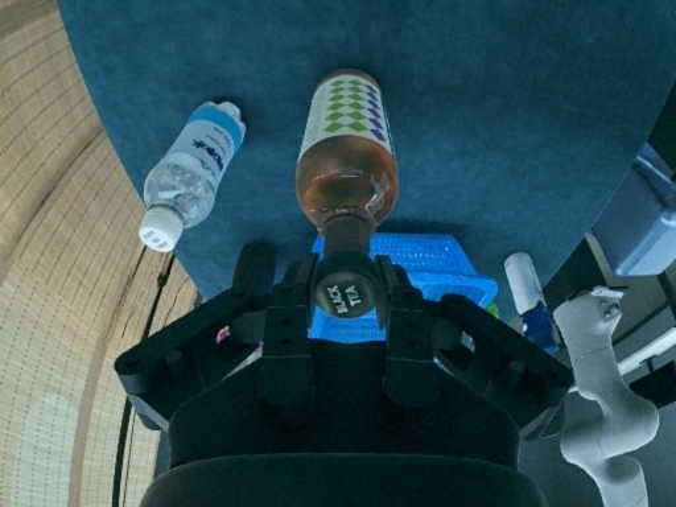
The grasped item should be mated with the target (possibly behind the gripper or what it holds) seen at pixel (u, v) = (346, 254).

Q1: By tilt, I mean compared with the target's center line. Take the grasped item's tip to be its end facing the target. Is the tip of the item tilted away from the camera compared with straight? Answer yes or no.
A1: yes
